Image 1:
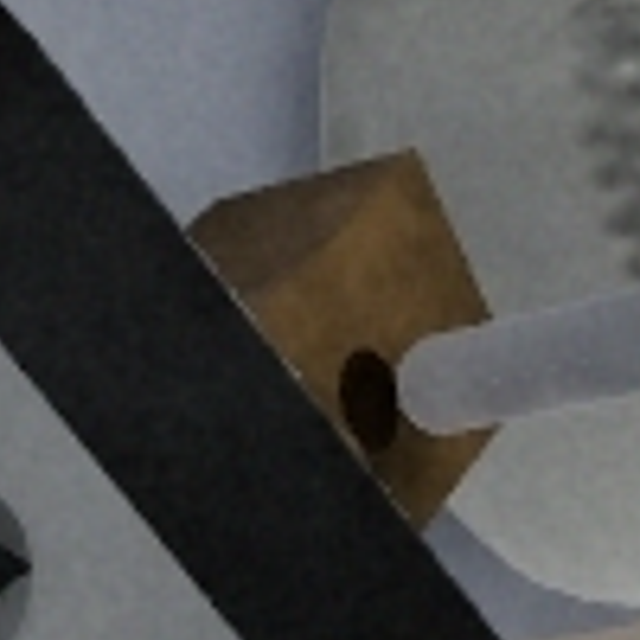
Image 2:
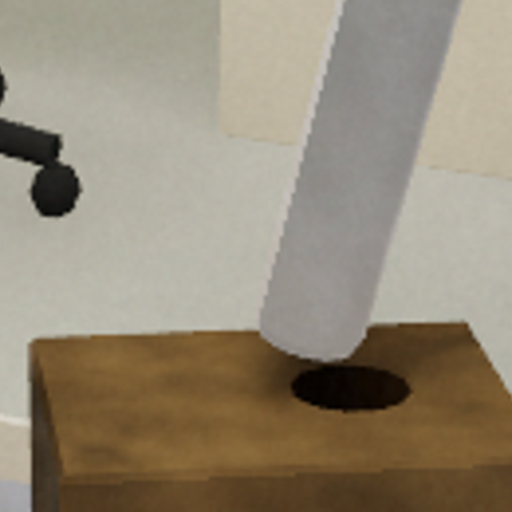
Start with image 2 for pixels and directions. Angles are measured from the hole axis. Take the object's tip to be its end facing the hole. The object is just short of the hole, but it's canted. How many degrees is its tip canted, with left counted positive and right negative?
+12.5°

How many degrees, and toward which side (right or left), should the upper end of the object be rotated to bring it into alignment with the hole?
12.5° to the left

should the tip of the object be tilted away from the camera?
no

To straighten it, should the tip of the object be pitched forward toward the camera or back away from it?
The tip should be pitched forward toward the camera.

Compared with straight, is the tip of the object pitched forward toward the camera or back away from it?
The tip is pitched back away from the camera.

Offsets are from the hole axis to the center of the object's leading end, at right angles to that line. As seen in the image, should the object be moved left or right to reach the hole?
Right
